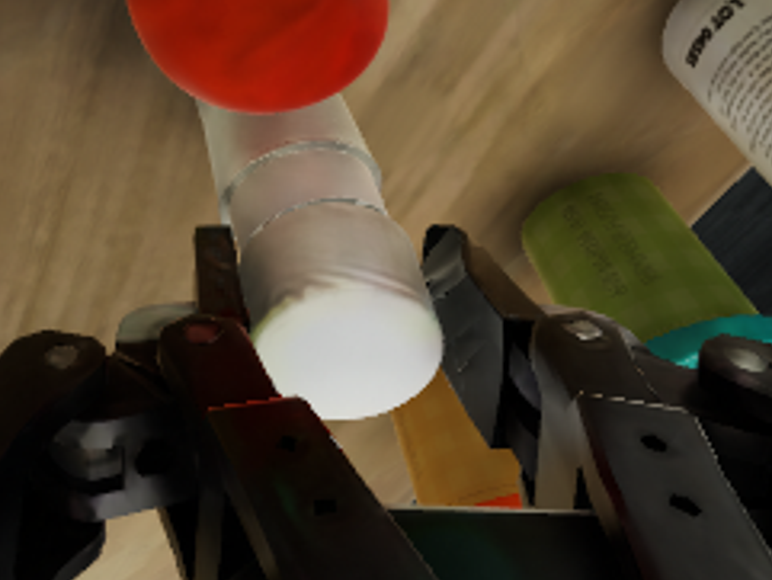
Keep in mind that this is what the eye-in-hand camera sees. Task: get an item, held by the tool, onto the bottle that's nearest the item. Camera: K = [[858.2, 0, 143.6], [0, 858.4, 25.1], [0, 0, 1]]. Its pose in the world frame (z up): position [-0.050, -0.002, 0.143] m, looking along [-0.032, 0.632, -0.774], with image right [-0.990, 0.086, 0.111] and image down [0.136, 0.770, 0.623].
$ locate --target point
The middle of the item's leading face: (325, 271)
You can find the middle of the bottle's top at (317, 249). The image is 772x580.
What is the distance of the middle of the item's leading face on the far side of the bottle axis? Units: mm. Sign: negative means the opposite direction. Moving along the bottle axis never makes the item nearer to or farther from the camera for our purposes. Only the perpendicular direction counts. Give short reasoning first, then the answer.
Leading end at (325, 271), bottle at (317, 249)
Gap along the axis ≈ 5.9 mm
Pushed straight on, it lands at (317, 244)
Its miss has a component of 5.0 px nearer to the camera
Scale that way ≈ 3.08 px/mm
Offset = 5.0 / 3.08 = 1.6 mm
Answer: -1.6
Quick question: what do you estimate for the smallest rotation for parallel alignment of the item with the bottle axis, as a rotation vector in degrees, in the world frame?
[-10, -6, 0]
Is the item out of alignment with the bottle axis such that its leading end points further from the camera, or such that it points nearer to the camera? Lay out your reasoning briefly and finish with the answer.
If it were straight, the item would be seen about 57° from end-on
It's seen about 46° from end-on
Its tail end leans 57 - 46 = 11° nearer to the camera, so its leading end points further from the camera
Answer: further
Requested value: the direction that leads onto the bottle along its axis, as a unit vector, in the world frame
[0.00, 0.00, -1.00]
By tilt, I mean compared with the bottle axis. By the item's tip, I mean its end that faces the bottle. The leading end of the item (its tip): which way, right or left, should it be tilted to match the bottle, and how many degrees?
Left, 3°
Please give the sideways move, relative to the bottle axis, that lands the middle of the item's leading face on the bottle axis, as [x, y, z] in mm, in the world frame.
[-0.2, 1.6, 0.0]
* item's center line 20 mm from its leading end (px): (347, 361)
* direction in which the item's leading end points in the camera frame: [0.01, -0.49, 0.87]
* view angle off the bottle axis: 56 deg
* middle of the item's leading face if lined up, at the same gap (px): (326, 276)
